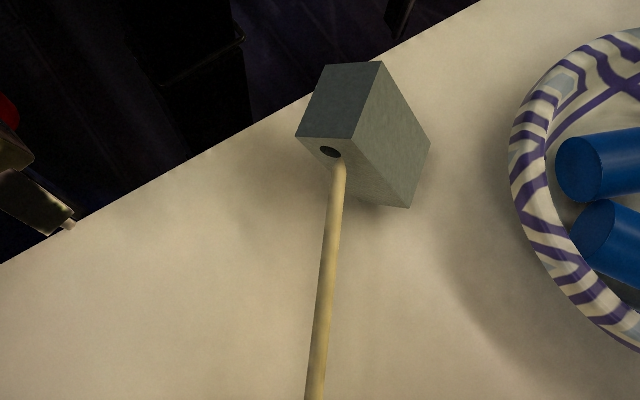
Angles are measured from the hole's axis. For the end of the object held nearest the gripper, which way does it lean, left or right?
right
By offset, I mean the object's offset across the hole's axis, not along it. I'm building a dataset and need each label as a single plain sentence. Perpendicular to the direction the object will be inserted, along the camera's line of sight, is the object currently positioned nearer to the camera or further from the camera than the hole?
It is positioned nearer to the camera.
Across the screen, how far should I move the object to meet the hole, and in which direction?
4 mm to the left
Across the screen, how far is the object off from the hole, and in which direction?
4 mm to the right
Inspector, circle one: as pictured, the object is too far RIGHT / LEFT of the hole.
Right
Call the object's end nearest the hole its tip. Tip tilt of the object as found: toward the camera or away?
As found, the tip is tilted 2° away from the camera.
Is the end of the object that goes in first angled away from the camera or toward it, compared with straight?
away
